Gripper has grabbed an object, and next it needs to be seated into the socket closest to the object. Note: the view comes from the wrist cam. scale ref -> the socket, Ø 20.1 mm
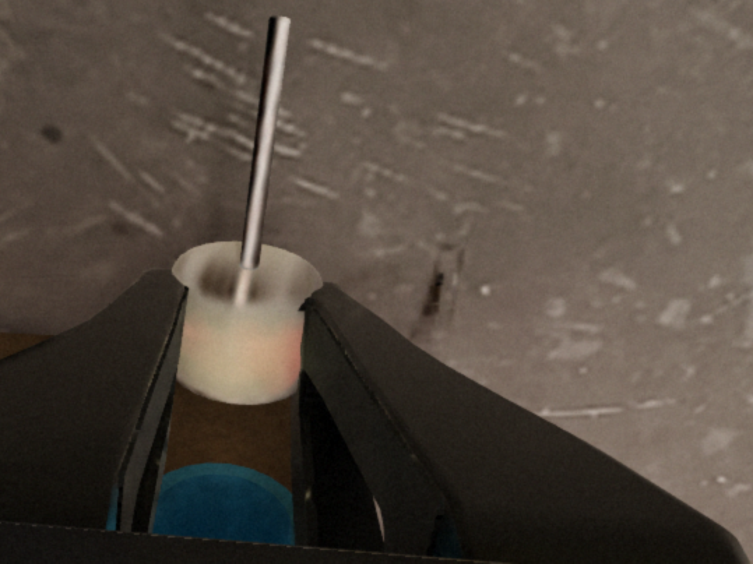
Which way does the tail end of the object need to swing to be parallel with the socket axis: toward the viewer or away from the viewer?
toward

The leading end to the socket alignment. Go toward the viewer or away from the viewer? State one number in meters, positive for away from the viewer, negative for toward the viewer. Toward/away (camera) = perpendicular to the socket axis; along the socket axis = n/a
-0.002

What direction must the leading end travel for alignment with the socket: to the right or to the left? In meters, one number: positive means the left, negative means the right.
0.000
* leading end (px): [236, 371]
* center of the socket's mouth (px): [221, 524]
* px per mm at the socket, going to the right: 7.1
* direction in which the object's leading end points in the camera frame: [-0.12, 0.95, 0.30]

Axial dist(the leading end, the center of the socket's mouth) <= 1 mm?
no
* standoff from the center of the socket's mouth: 0.025 m
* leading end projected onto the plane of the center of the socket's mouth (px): [218, 515]
